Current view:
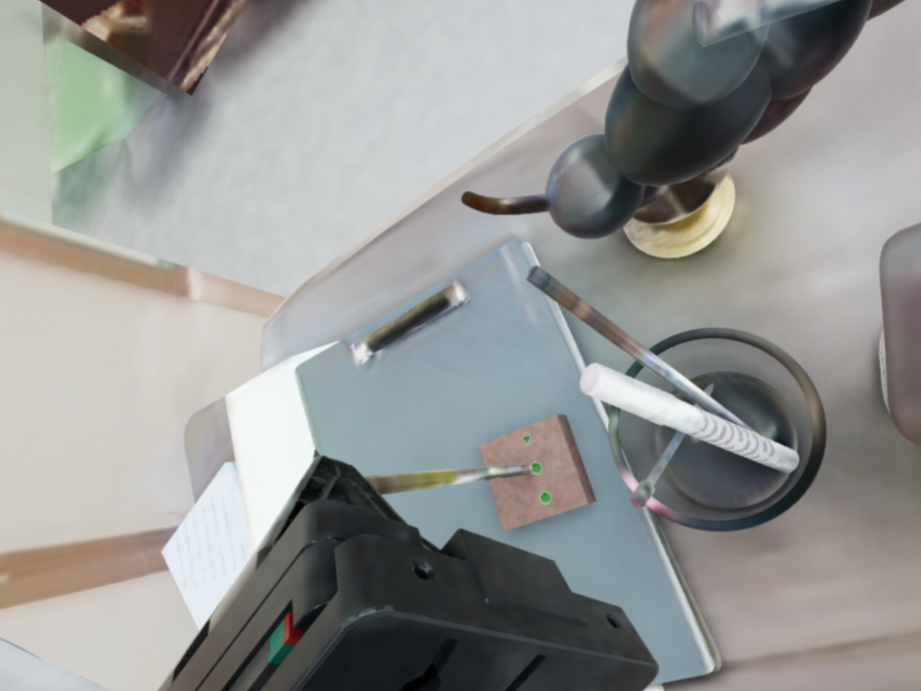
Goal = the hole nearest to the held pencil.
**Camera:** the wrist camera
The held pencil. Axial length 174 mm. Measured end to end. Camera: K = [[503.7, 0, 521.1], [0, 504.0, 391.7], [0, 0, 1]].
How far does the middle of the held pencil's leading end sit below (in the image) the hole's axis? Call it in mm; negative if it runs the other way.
0

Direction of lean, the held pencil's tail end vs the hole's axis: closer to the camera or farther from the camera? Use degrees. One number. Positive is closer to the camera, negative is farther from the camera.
0
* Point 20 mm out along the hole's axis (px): (523, 469)
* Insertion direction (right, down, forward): [0.40, 0.09, 0.91]
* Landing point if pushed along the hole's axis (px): (538, 467)
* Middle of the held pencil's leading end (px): (533, 468)
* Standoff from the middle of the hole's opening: 8 mm

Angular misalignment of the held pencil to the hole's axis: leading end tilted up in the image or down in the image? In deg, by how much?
0°
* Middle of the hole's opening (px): (535, 468)
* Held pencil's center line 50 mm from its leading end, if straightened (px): (498, 472)
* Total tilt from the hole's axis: 0°
